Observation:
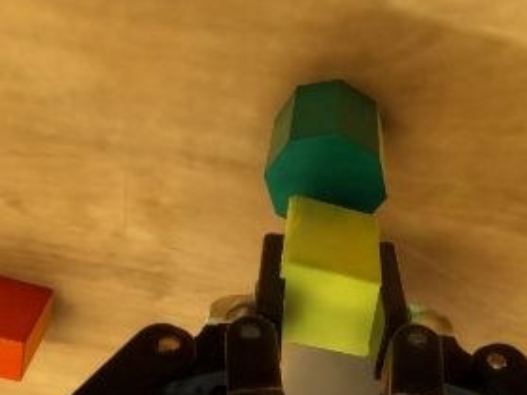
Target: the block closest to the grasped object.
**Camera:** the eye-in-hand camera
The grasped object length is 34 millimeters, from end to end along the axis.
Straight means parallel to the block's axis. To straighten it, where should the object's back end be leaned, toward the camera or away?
It should be leaned away from the camera.
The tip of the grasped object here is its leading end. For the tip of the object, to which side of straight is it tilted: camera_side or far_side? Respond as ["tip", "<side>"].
["tip", "far_side"]
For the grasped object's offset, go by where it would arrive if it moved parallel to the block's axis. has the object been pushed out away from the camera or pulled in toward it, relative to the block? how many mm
pushed out away from the camera, 14.4 mm
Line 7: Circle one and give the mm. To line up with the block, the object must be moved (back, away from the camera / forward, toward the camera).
Forward, toward the camera, 14.4 mm
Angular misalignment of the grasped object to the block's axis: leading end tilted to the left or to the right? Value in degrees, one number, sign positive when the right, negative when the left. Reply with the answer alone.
-1
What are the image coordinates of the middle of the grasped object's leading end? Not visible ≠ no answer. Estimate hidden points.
(330, 240)
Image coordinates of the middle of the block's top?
(325, 187)
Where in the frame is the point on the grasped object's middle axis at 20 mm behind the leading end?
(329, 280)
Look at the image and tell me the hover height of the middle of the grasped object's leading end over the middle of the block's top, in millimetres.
8.8 mm
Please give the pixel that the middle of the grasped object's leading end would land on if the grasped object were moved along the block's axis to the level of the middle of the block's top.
(331, 223)
